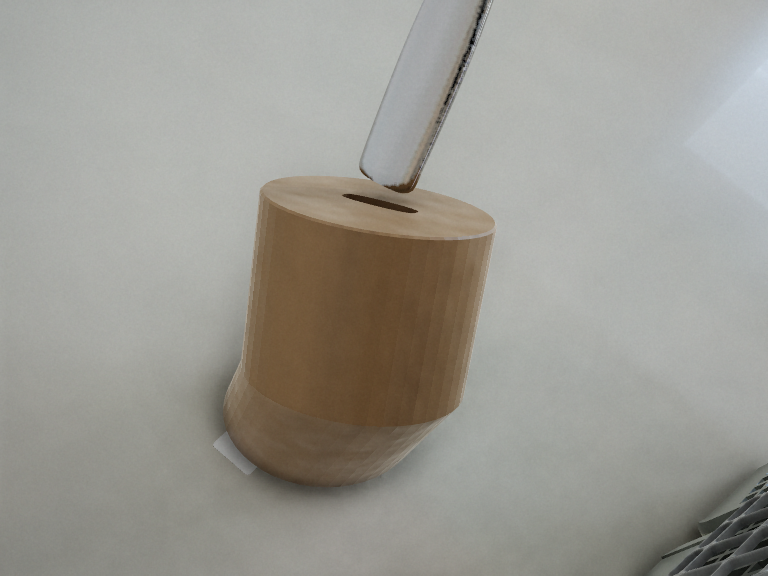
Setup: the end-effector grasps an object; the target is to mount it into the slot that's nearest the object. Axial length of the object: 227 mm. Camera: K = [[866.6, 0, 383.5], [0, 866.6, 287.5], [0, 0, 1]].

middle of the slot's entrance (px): (379, 203)
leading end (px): (382, 184)
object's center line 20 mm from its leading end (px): (410, 117)
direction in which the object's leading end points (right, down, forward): [-0.37, 0.88, 0.29]
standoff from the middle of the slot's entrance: 3 mm
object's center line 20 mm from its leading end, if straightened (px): (393, 113)
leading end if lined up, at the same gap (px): (381, 190)
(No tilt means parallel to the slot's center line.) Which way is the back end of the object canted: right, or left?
It's canted right.
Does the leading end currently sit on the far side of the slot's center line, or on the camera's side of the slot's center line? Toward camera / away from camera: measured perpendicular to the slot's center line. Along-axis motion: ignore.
far side
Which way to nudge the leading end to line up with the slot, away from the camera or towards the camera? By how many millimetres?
10 mm towards
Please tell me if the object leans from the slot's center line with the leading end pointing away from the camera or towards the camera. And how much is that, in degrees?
0°
